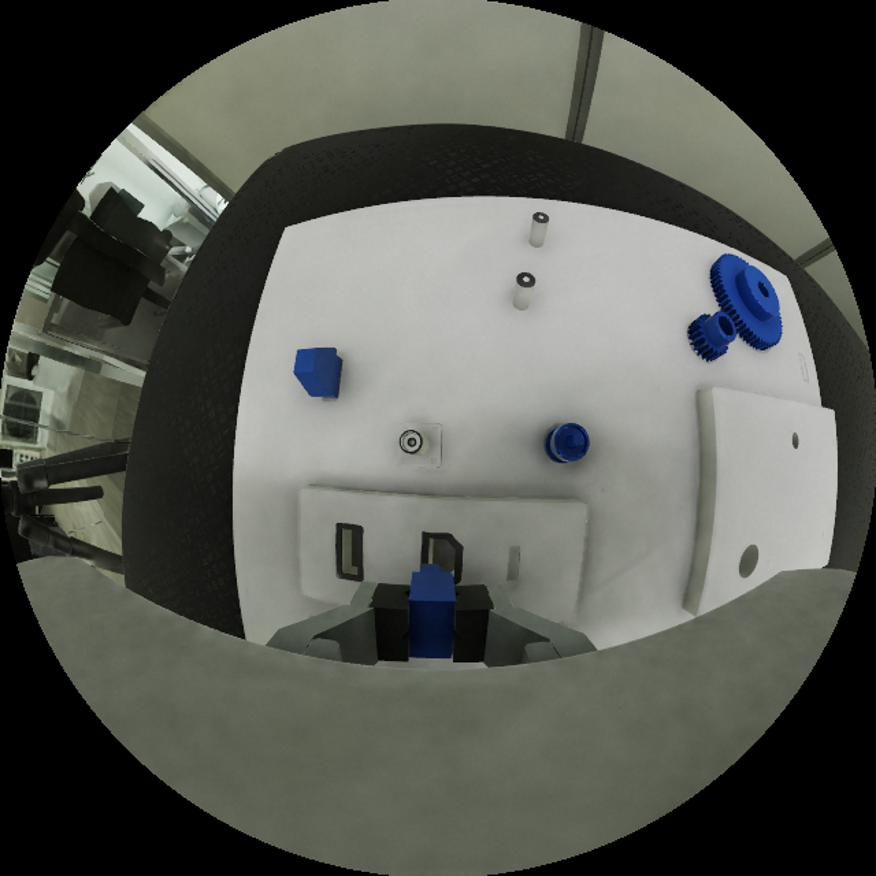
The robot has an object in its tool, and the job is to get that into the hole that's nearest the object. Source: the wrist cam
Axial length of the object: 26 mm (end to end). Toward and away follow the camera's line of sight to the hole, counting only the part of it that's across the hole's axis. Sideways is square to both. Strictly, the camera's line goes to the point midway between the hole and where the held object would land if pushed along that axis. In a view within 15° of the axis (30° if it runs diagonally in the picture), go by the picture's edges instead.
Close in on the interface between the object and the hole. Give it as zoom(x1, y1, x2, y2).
zoom(330, 530, 490, 690)
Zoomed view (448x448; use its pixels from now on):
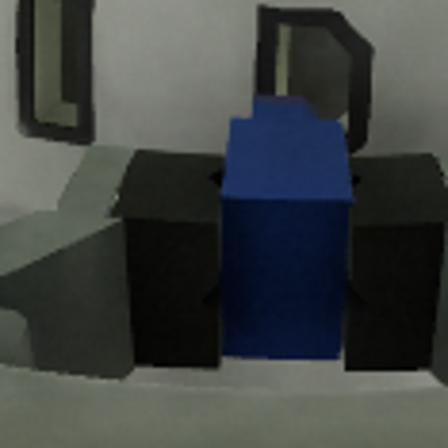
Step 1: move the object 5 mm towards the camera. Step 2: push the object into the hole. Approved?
No. Swing the object's rear end 11° left and 5° towards the camera, pivoting on its leading end. Then make that move, and slide it straight in.
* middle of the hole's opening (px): (311, 92)
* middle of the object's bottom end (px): (283, 153)
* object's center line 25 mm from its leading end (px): (283, 279)
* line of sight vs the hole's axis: 19°
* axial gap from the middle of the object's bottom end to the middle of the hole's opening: 12 mm
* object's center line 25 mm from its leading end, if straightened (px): (242, 245)
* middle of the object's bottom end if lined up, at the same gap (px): (299, 121)
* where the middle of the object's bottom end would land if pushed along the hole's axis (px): (297, 121)
